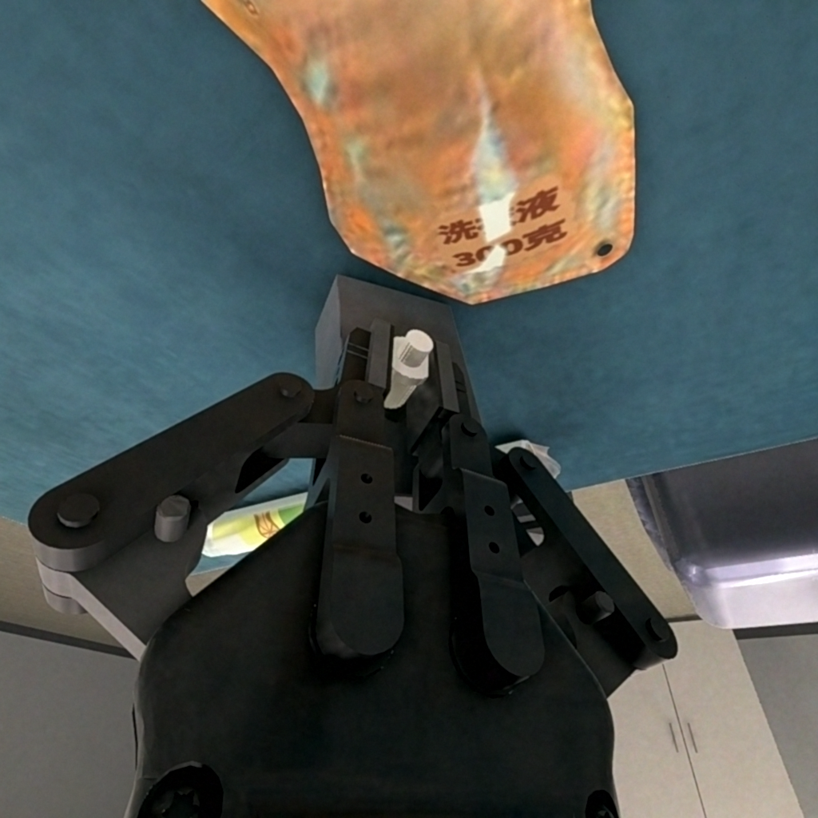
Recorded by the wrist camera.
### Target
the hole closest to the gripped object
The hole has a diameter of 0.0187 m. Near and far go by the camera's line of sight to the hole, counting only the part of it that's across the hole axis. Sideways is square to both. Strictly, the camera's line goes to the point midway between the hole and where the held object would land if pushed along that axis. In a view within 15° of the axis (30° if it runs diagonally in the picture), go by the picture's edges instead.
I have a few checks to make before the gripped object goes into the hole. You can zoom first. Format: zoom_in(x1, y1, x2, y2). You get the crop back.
zoom_in(300, 290, 440, 430)
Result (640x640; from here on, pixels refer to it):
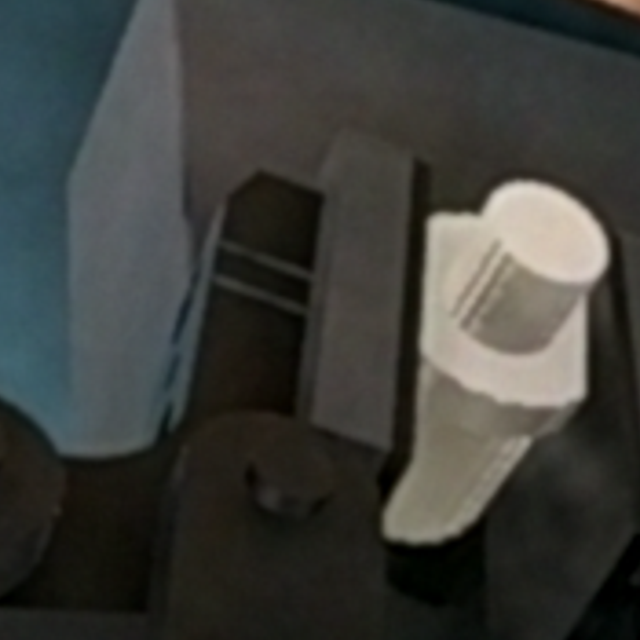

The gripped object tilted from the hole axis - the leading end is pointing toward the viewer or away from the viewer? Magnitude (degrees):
0°
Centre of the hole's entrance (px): (432, 510)
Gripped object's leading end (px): (392, 468)
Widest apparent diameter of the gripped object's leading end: 189 px
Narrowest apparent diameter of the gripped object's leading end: 135 px
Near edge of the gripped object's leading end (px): (353, 526)
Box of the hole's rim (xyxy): [322, 417, 537, 609]
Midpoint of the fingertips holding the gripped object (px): (460, 336)
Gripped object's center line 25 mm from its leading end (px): (530, 259)
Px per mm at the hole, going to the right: 12.5
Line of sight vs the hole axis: 44°
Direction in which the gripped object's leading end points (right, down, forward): [-0.42, 0.56, 0.72]
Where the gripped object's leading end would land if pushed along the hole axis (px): (377, 492)
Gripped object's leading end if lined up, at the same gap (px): (448, 487)
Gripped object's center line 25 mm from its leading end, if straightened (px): (530, 257)
